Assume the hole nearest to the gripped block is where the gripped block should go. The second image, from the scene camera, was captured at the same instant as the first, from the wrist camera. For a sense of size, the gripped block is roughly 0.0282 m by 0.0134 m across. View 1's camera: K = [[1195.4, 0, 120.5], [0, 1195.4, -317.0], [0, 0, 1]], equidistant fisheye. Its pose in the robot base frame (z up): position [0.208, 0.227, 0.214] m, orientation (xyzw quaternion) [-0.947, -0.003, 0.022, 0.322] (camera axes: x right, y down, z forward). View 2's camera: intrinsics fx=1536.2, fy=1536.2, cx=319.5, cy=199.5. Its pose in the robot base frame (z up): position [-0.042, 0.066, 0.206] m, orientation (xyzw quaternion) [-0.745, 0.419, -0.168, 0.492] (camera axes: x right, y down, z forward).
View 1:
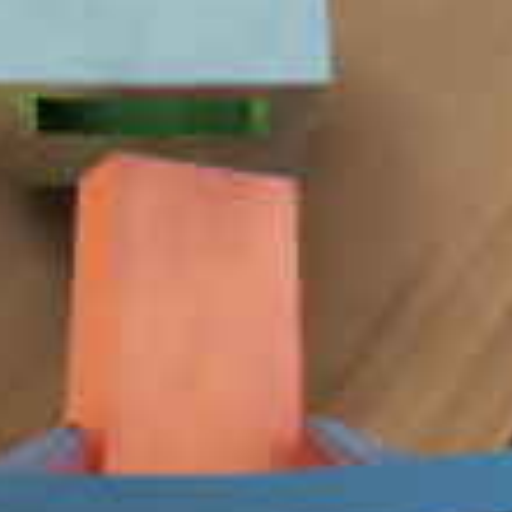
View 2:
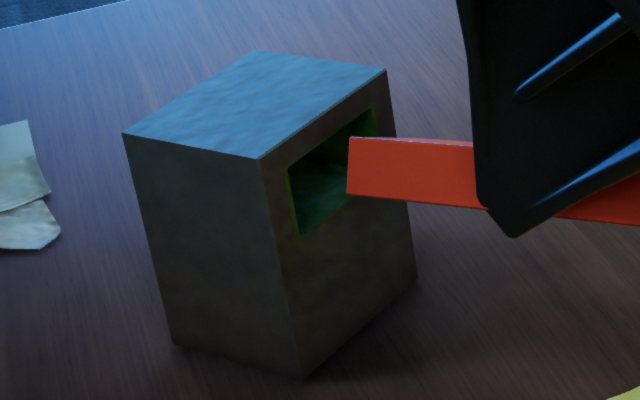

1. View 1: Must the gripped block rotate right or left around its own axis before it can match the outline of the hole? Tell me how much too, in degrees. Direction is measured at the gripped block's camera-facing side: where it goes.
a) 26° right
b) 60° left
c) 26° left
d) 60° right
c
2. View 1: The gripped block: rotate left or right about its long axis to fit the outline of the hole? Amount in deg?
26° left
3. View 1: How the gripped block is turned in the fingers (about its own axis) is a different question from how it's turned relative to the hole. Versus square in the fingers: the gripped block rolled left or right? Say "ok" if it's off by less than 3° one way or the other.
Right
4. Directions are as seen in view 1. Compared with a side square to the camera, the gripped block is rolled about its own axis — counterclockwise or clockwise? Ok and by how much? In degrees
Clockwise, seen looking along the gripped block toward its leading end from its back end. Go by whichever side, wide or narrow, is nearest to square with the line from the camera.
27° clockwise
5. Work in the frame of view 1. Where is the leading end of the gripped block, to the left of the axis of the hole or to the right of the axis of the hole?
Right
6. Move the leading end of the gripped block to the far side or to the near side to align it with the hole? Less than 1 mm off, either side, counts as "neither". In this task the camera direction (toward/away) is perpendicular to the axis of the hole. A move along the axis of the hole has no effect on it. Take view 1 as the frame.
neither
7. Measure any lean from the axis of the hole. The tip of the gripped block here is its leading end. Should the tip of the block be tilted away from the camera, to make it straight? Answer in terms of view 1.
No
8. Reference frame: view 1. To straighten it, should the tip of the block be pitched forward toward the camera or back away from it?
The tip should be pitched forward toward the camera.
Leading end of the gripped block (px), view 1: [187, 180]
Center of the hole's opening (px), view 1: [143, 118]
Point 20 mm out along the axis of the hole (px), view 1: [141, 251]
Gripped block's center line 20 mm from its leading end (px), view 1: [186, 313]
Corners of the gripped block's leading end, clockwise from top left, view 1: [77, 177], [116, 149], [296, 179], [250, 205]
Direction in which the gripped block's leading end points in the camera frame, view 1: [0.03, -0.73, 0.68]
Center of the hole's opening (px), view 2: [336, 171]
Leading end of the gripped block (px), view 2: [384, 165]
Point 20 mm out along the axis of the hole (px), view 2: [405, 185]
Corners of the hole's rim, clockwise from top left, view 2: [286, 168], [370, 107], [381, 174], [300, 238]
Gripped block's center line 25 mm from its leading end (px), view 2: [471, 173]
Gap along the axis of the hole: 0.0095 m
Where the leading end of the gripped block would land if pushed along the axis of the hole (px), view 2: [351, 159]
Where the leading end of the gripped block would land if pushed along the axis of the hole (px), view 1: [187, 118]
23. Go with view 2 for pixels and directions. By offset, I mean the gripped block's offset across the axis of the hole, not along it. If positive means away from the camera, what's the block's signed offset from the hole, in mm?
+5.4 mm
